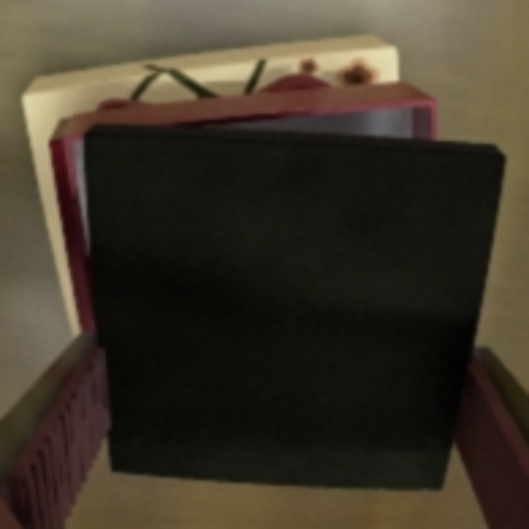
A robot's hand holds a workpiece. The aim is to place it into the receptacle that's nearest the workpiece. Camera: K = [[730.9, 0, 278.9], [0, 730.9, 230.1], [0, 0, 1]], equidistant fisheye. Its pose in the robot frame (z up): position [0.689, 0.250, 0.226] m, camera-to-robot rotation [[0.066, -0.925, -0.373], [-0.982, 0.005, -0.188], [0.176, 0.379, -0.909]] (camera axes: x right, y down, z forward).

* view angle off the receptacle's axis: 28.9°

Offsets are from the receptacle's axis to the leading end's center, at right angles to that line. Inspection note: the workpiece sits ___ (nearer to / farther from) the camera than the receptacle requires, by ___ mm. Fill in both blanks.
Nearer to, 3.1 mm

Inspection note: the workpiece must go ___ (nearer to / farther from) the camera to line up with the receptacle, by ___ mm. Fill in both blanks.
Farther from, 3.1 mm
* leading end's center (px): (285, 318)

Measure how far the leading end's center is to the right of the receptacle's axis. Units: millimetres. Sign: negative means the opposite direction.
1.7

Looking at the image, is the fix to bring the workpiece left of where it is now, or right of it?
The fix is to bring it left.
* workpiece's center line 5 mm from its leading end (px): (284, 331)
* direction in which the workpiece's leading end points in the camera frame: [0.04, -0.39, 0.92]

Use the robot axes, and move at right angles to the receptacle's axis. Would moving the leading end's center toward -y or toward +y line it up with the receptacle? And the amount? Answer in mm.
0.5 mm +y
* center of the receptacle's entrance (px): (267, 293)
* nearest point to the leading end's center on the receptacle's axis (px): (282, 333)

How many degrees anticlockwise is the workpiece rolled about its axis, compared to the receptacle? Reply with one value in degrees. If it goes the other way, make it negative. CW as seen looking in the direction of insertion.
-5.5

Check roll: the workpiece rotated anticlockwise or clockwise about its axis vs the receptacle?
clockwise
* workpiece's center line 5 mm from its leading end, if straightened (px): (290, 331)
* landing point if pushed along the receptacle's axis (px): (270, 279)
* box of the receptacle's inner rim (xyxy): [68, 104, 432, 452]

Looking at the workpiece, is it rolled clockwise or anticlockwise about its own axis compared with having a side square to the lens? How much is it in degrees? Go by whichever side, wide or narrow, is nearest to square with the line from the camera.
0.3° anticlockwise

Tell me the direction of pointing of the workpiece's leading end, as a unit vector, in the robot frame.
[0.03, -0.21, -0.98]

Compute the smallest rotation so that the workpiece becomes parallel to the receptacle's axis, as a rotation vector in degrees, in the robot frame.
[12, 1, 0]

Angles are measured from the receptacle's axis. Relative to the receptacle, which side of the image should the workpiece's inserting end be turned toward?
Left
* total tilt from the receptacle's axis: 12.3°
